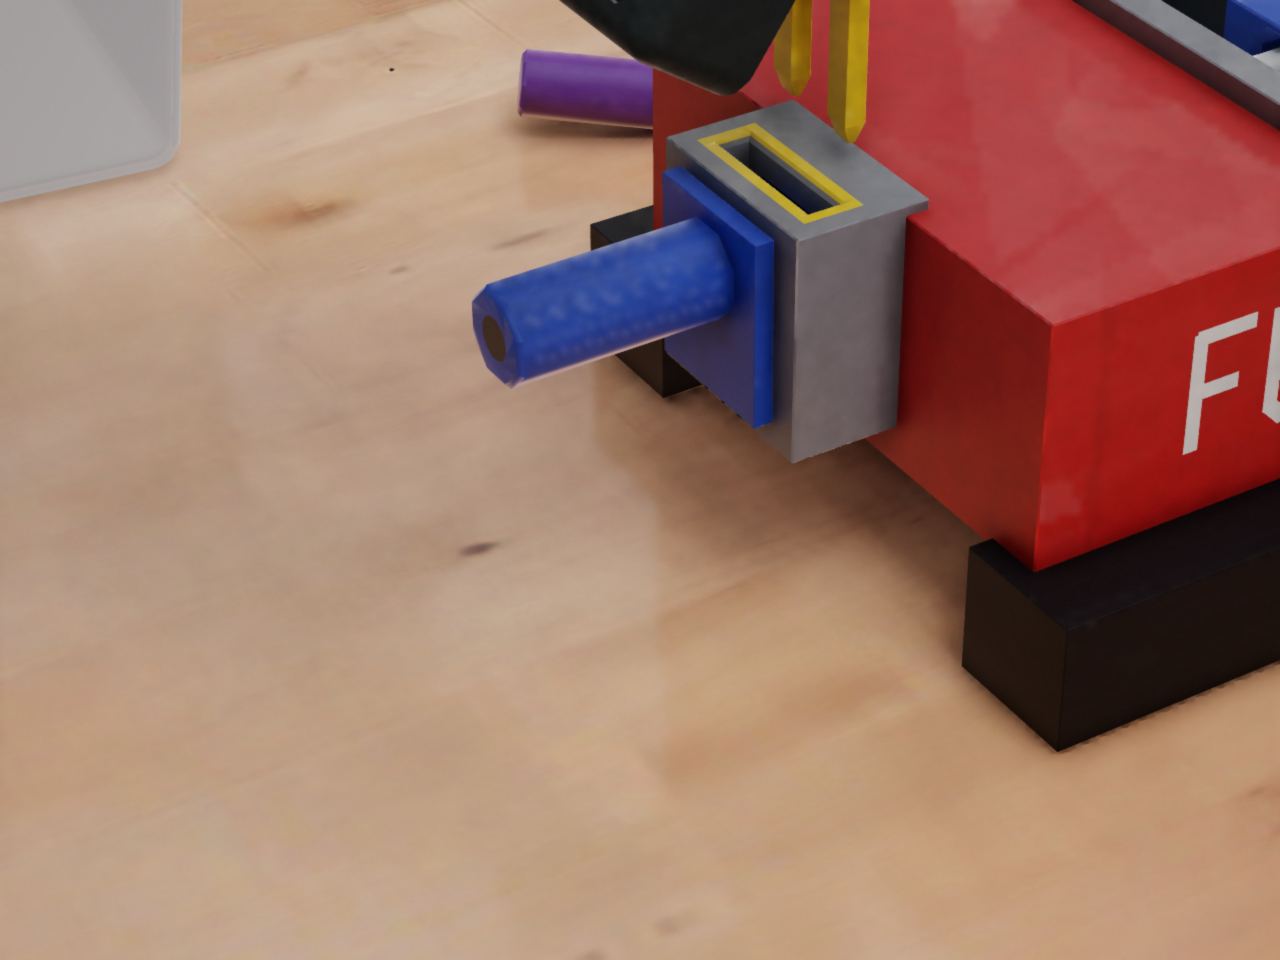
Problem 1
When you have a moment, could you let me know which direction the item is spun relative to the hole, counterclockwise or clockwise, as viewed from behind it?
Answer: Clockwise
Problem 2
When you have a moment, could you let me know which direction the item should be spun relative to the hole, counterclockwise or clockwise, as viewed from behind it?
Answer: Counterclockwise
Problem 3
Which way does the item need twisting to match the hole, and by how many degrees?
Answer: Counterclockwise, 4°
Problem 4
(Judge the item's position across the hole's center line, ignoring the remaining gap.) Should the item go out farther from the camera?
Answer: No
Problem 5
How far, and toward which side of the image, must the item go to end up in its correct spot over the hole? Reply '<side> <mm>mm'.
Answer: left 7mm
